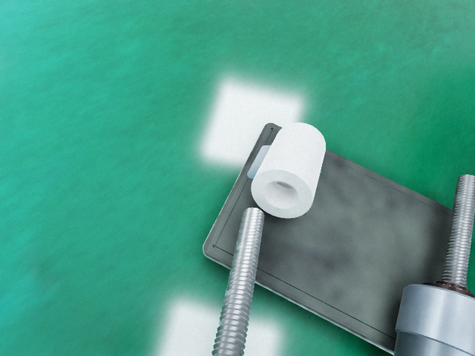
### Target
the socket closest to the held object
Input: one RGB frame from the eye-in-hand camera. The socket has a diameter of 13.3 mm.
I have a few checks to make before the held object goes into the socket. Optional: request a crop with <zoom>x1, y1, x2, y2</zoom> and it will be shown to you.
<zoom>180, 130, 350, 300</zoom>
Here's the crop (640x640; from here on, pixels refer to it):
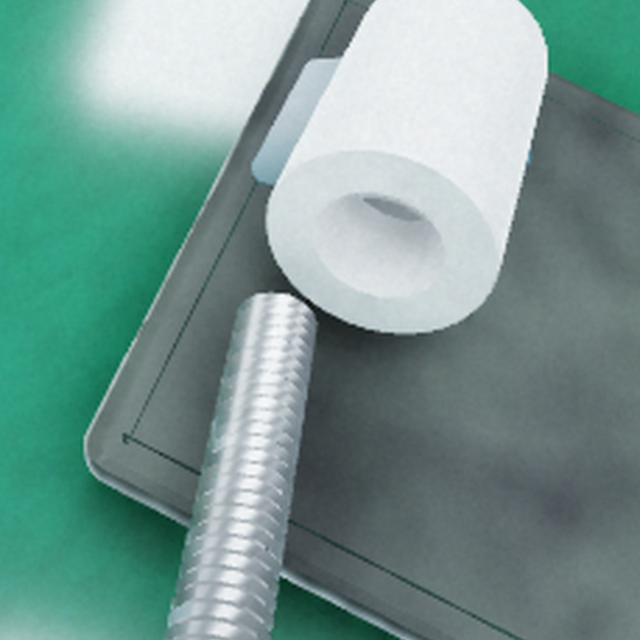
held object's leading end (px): x=276, y=322
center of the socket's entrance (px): x=378, y=246
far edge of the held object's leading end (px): x=266, y=347
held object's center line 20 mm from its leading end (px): x=244, y=494
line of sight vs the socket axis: 41.9°
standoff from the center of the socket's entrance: 8.7 mm
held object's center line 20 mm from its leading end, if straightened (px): x=203, y=481
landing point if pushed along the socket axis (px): x=302, y=265
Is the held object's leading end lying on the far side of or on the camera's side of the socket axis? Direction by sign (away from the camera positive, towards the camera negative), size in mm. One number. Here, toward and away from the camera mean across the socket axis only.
6.6
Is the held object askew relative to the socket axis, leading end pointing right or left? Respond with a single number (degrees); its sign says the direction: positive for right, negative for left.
-10.3
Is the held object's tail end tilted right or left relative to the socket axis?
right
